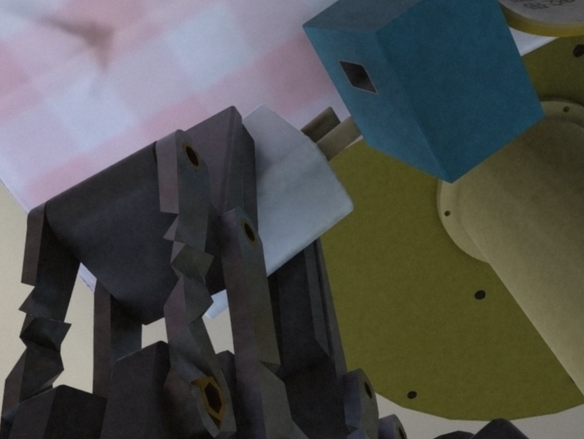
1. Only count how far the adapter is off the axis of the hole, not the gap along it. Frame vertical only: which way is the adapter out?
Toward the bottom
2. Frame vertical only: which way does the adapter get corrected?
Toward the top
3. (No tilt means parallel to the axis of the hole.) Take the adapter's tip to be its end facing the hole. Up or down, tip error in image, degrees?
Up 2°
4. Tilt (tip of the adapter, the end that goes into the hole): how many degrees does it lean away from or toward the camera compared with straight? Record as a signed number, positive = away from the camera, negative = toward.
-2°
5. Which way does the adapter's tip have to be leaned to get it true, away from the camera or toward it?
Away
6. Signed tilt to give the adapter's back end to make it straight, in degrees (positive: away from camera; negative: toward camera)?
-2°
